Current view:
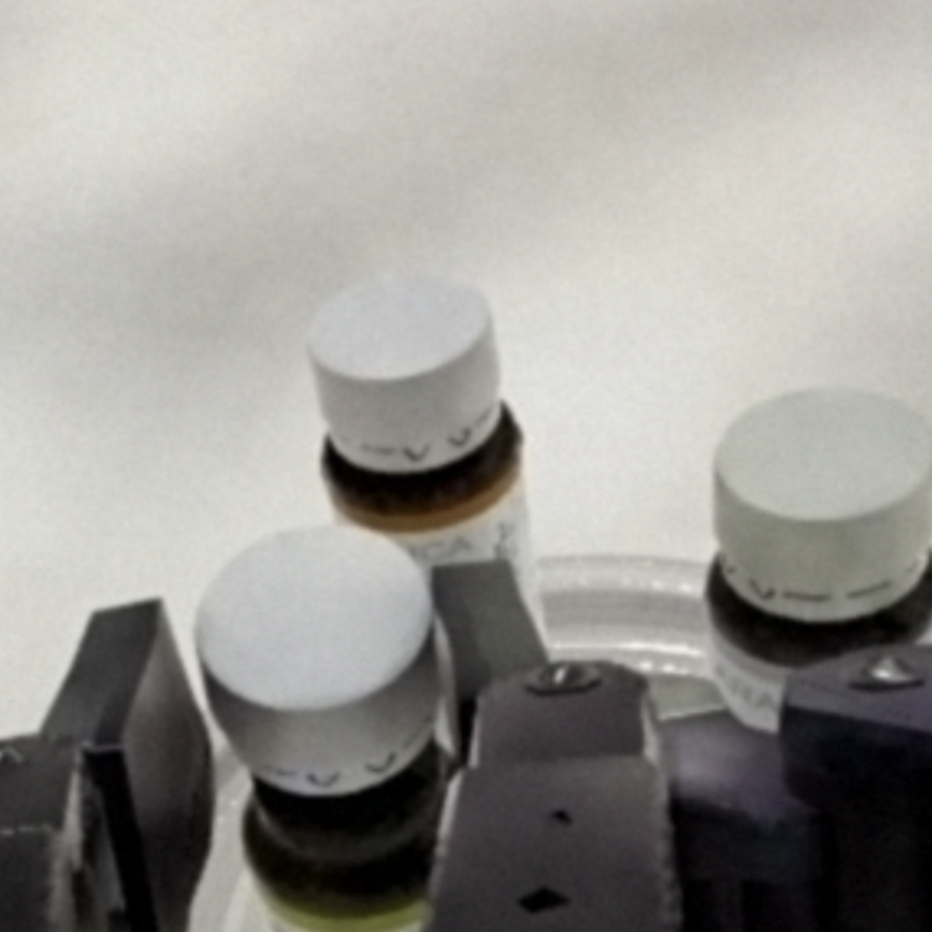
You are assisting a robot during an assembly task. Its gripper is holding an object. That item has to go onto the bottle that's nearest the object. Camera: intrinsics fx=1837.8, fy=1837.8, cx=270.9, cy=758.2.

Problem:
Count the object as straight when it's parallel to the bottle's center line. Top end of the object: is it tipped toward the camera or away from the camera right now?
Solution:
toward
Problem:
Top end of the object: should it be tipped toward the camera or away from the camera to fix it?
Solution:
away
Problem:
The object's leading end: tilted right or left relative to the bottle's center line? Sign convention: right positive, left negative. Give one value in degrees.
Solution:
-2
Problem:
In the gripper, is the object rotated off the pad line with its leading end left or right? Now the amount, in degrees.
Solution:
0°
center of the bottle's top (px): [341, 750]
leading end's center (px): [330, 703]
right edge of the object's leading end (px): [438, 678]
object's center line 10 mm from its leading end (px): [317, 637]
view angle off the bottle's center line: 44°
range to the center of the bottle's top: 17.7 cm
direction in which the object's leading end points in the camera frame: [0.15, 0.57, 0.81]
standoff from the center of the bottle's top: 6.6 mm
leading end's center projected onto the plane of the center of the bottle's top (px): [342, 751]
